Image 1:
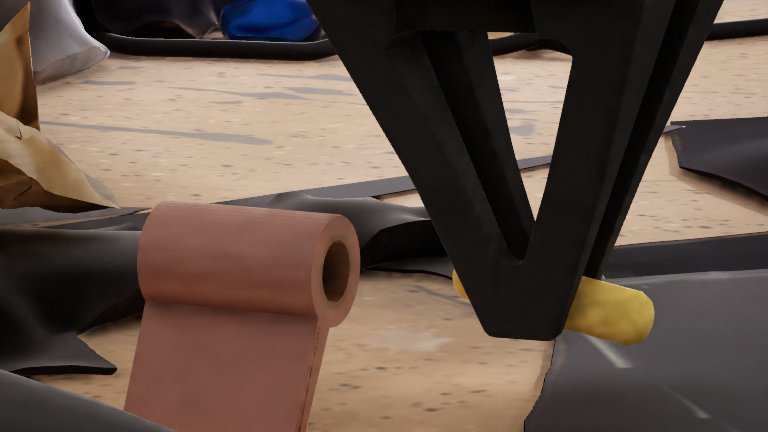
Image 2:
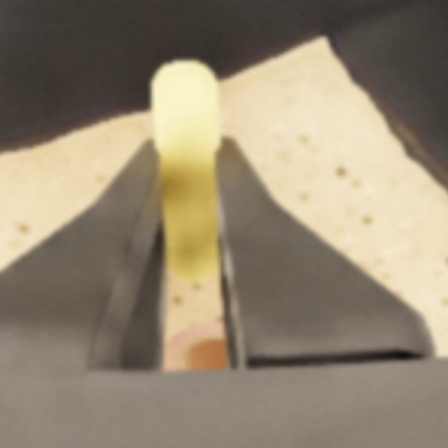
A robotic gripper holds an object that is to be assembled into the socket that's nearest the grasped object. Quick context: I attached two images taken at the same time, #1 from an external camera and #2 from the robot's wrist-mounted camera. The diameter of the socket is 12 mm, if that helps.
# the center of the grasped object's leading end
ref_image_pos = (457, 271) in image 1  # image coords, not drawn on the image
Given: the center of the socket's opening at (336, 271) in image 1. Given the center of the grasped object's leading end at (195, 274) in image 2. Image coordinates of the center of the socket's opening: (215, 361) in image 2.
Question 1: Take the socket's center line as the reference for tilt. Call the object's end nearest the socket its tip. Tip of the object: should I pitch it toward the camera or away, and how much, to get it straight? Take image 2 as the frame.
Away, 9°

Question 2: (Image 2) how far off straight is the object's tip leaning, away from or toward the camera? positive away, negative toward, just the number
-9°

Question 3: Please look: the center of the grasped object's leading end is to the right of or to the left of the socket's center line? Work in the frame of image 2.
left

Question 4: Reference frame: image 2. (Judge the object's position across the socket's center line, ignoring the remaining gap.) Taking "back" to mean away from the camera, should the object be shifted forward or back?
back

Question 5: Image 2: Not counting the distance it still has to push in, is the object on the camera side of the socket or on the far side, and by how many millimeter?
On the camera side, 1.6 mm.

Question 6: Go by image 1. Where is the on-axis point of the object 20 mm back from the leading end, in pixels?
(554, 297)

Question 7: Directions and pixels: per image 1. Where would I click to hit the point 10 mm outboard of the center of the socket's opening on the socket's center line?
(383, 275)

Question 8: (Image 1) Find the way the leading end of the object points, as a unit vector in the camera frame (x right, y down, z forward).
[-0.90, -0.24, 0.38]

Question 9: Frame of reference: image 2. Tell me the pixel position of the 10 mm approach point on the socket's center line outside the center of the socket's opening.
(212, 325)

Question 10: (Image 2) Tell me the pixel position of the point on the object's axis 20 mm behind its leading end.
(189, 173)

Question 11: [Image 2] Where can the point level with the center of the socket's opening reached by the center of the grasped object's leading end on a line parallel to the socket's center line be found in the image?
(202, 368)

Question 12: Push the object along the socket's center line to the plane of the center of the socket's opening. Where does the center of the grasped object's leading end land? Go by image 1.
(341, 260)

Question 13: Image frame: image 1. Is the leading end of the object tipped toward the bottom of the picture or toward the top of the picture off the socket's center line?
up
